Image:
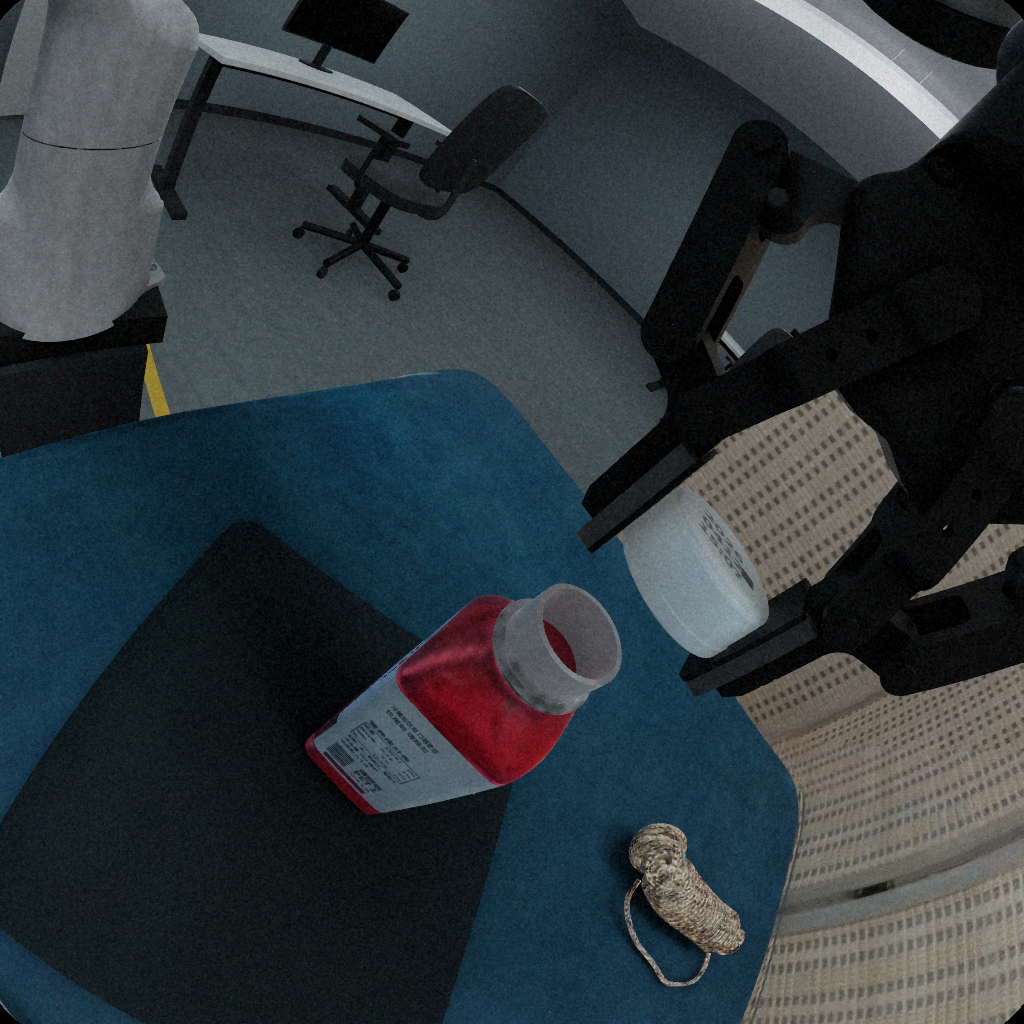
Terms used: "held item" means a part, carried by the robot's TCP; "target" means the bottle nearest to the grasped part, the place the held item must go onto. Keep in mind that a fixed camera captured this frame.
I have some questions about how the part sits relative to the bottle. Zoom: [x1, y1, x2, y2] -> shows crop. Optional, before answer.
[450, 440, 780, 770]
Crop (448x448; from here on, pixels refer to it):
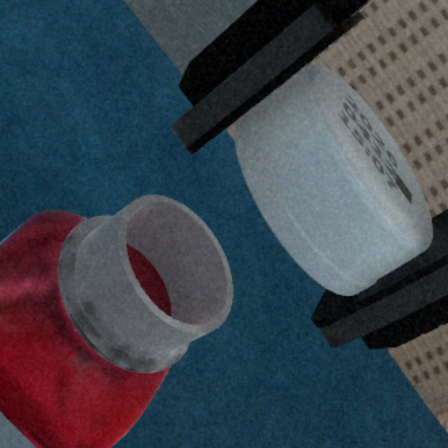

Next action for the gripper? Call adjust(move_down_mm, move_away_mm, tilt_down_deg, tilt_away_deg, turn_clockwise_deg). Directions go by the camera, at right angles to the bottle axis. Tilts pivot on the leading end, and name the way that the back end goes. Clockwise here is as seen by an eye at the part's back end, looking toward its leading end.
adjust(-3.0, 2.4, 1, -6, 0)

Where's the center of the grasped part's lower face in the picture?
[304, 200]

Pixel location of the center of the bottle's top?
[180, 261]

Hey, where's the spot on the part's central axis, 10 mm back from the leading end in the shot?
[346, 172]

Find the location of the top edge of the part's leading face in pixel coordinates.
[246, 112]

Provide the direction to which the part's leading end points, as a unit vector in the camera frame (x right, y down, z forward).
[-0.64, 0.58, 0.50]

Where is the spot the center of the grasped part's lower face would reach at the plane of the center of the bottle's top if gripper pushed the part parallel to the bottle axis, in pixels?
[181, 276]

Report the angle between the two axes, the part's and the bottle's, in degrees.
6
